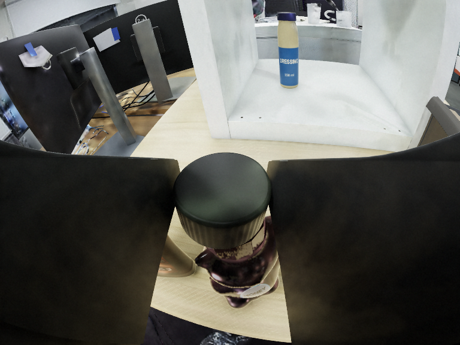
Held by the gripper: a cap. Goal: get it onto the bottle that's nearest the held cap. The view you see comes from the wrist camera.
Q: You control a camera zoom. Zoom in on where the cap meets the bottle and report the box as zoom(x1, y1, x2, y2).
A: zoom(180, 140, 310, 270)
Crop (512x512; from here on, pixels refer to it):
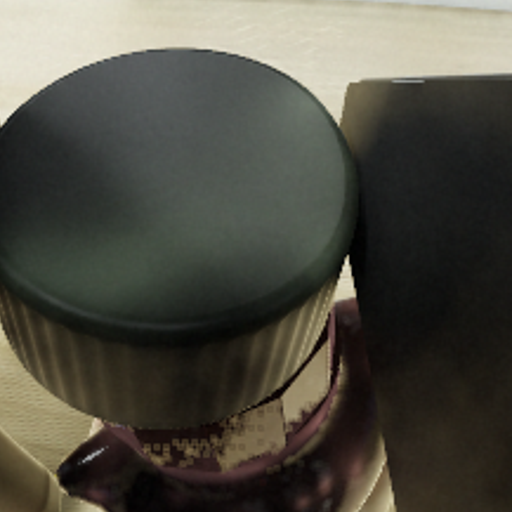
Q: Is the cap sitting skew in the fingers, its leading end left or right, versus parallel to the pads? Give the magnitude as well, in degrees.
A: 0 degrees
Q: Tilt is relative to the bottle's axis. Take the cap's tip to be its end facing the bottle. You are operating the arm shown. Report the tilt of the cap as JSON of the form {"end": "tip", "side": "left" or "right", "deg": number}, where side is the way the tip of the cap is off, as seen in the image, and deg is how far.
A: {"end": "tip", "side": "left", "deg": 8}
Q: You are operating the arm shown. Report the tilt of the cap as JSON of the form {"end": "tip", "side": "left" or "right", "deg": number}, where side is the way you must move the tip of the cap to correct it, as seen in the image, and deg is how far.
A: {"end": "tip", "side": "right", "deg": 8}
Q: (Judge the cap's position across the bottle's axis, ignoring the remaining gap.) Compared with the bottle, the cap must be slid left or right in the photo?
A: Right
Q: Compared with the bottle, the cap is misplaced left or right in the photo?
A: Left
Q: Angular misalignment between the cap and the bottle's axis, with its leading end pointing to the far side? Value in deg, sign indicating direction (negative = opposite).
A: 5
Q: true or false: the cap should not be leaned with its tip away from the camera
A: true
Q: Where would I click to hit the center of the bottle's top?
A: [191, 296]
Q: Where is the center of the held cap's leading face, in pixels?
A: [165, 273]
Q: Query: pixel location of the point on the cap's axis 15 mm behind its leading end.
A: [162, 195]
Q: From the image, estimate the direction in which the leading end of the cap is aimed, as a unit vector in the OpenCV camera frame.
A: [-0.01, 0.66, 0.75]
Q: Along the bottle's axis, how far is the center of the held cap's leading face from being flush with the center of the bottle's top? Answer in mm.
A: 5.4 mm
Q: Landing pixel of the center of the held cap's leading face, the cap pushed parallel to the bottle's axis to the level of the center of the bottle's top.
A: [173, 297]
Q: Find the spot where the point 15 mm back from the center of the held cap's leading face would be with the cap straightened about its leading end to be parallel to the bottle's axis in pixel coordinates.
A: [138, 191]
